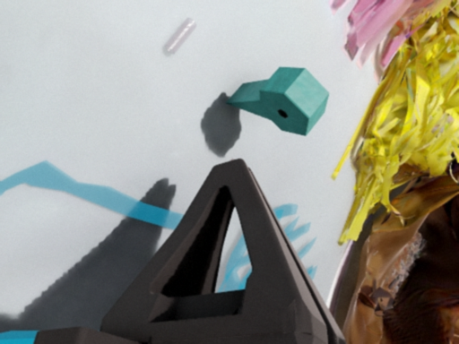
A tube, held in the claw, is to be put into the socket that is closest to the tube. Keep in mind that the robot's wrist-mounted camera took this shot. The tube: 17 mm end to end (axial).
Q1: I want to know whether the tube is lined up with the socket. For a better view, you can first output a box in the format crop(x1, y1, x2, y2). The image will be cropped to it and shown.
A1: crop(200, 70, 300, 170)
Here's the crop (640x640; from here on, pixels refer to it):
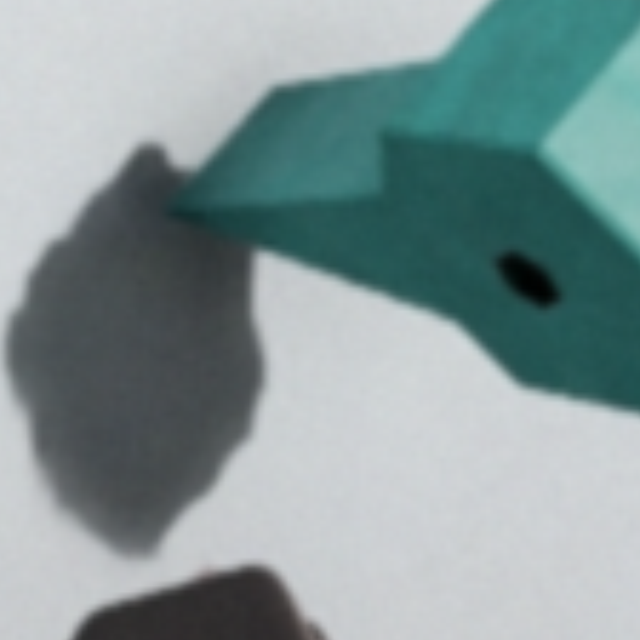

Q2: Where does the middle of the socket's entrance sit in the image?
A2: (528, 280)

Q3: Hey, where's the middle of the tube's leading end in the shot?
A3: (228, 589)

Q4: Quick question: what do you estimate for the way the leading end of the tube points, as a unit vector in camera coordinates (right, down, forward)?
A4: [0.73, -0.68, 0.06]

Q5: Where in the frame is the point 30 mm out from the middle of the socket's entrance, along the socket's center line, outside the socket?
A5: (280, 580)

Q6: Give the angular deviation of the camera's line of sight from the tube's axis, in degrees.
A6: 85 degrees

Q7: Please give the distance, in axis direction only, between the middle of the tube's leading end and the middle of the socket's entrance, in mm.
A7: 33 mm

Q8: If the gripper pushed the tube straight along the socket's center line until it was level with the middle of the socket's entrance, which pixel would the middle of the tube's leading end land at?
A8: (504, 257)

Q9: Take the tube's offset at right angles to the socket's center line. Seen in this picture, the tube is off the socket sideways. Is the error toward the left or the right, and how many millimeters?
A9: Toward the left, 2 mm

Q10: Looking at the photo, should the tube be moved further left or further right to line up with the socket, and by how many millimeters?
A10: Further right, 2 mm

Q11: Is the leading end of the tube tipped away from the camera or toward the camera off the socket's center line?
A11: Toward

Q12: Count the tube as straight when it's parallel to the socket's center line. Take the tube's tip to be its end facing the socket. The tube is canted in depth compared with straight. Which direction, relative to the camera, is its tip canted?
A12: Toward the camera

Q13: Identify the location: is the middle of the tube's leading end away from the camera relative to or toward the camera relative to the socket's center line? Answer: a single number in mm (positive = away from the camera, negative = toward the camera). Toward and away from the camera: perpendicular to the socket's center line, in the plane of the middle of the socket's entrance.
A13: 0
